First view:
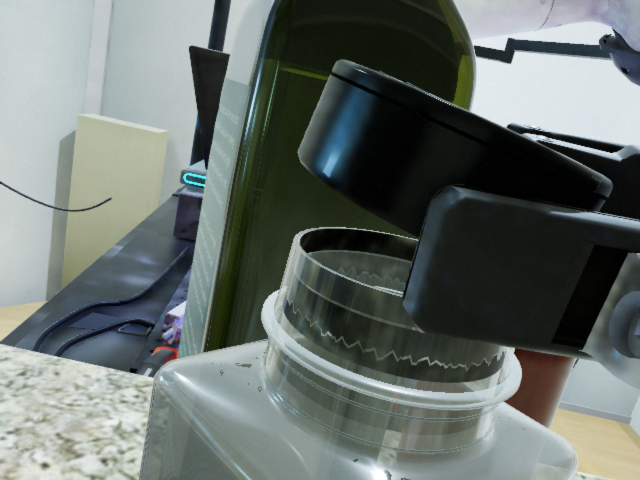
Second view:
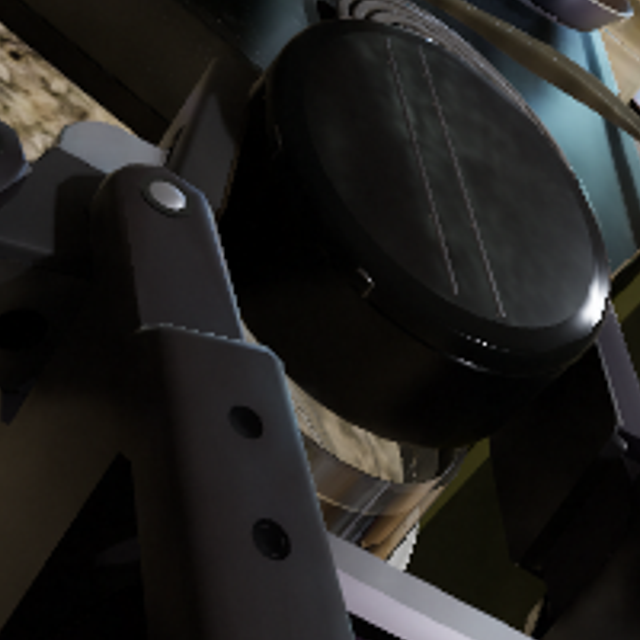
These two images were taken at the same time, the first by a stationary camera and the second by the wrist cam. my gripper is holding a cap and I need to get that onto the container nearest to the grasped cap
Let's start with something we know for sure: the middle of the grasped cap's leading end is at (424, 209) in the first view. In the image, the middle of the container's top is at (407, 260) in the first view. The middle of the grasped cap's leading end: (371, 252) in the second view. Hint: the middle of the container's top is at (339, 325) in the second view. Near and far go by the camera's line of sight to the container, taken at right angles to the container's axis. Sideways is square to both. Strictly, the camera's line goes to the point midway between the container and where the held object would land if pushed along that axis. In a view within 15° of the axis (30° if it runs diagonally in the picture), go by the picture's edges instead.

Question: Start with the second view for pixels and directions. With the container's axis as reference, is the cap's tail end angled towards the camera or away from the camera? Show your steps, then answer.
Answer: If it were straight, the cap would be seen about 64° from end-on
It's seen about 52° from end-on
Its tail end leans 64 - 52 = 12° towards the camera, so its leading end points away from the camera
=> towards
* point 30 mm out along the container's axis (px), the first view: (446, 116)
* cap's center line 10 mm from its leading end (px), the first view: (447, 163)
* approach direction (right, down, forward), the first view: [-0.21, 0.94, 0.25]
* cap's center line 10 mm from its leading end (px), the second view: (412, 208)
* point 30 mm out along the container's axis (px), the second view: (474, 175)
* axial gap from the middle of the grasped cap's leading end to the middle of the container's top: 11.6 mm
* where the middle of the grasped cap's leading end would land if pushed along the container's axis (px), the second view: (320, 309)
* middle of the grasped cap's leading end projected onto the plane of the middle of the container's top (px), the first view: (409, 264)
